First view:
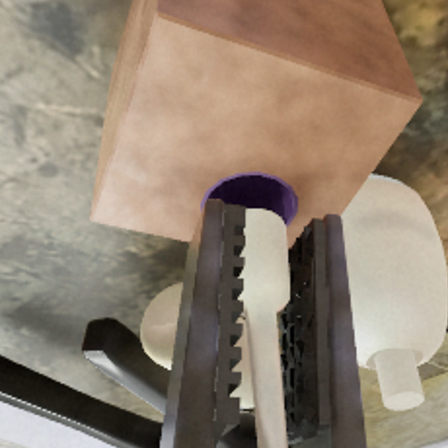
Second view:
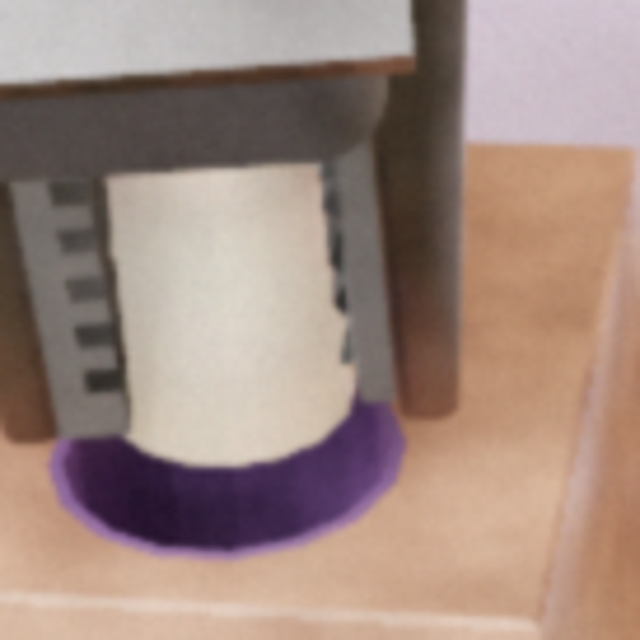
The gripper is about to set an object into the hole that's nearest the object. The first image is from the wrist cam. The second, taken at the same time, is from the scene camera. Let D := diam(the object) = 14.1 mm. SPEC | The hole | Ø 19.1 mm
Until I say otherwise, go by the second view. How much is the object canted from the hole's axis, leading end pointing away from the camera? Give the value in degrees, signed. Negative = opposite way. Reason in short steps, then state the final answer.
If it were straight, the object would be seen about 56° from end-on
It's seen about 56° from end-on
Its rear end leans 56 - 56 = 0°
=> 0

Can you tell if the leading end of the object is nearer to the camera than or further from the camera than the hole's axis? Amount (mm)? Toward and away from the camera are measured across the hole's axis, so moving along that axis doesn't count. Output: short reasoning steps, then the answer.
The second view: leading end at (231, 397), hole at (226, 453)
The first view: leading end at (252, 232), hole at (249, 208)
Let g be the gap along the axis, d the offset away from the second view's camera, and s the offset to the right in the second view
s ≈ 0.5 mm
In the second view it looks 3.2 mm out along the axis: 0.82 g + 0.57 d = 3.2
In the first view it looks 5.1 mm out along the axis: 0.72 g - 0.68 d + 0.15 s = 5.1
Solving: g = 5.2 mm, d = -1.9 mm
=> Nearer, 1.9 mm

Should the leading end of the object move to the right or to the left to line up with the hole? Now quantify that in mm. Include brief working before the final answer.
Leading end at (231, 397), hole at (226, 453)
Gap along the axis ≈ 5.2 mm
Pushed straight in, it lands at (237, 471)
Its miss has a component of 9.3 px to the right
Scale that way ≈ 16.99 px/mm
Offset = 9.3 / 16.99 = 0.5 mm
=> Left, 0.5 mm
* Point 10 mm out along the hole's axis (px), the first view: (252, 243)
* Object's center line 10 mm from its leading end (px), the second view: (218, 251)
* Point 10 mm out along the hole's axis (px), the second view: (214, 312)
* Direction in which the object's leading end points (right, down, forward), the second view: [0.08, 0.82, 0.57]
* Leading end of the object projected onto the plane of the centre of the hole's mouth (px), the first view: (250, 214)

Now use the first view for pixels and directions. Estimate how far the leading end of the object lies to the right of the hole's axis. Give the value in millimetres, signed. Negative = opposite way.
0.1
